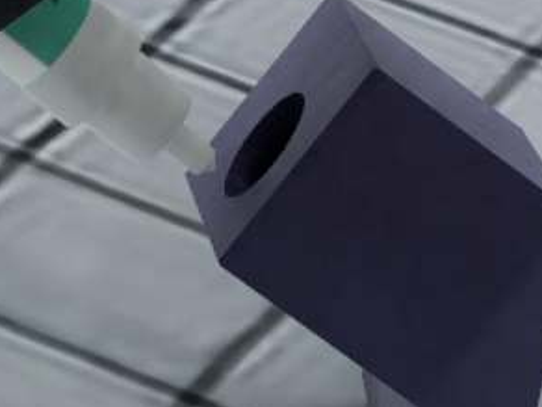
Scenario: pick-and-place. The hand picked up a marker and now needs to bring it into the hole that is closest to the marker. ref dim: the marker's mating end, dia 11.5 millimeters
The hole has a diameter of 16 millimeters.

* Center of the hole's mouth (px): (264, 144)
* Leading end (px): (215, 170)
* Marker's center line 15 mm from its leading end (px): (127, 100)
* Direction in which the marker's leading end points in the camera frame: [0.75, 0.60, 0.27]
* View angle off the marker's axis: 72°
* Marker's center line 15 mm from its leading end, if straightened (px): (123, 103)
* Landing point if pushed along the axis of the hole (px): (229, 180)
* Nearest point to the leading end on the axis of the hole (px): (250, 134)
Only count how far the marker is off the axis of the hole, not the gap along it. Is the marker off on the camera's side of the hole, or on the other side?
the other side
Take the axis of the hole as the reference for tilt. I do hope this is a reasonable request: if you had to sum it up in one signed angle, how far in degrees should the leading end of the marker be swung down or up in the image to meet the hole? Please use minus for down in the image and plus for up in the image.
+3°
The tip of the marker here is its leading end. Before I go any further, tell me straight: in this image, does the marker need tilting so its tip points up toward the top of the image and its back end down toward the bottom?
Yes
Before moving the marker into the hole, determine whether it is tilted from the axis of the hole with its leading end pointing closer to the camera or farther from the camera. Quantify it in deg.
1° farther
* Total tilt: 3°
